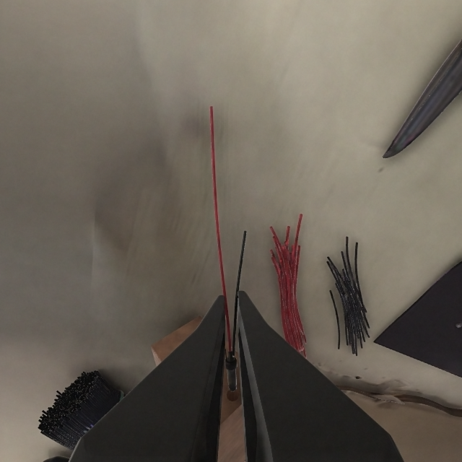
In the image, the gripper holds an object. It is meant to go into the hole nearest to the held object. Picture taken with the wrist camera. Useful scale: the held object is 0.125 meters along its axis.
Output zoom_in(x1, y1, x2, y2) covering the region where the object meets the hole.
zoom_in(160, 310, 300, 450)
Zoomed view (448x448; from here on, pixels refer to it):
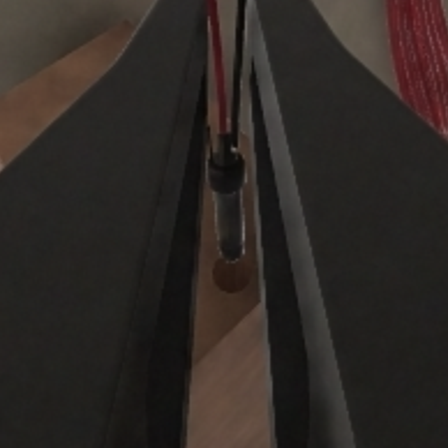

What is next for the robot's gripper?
Tilt the object's tail end 19.1 degrees nearer to the camera, pivoting on its leading end. Shift the object 9.0 mm further from the camera. Then guide it straight in.
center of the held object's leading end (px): x=232, y=255
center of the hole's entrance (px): x=234, y=271
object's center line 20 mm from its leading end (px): x=224, y=124
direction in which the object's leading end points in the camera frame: [0.05, 0.99, 0.10]
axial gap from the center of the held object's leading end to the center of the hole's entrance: 18.7 mm
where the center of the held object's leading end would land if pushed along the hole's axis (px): x=238, y=332
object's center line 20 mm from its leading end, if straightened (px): x=223, y=160
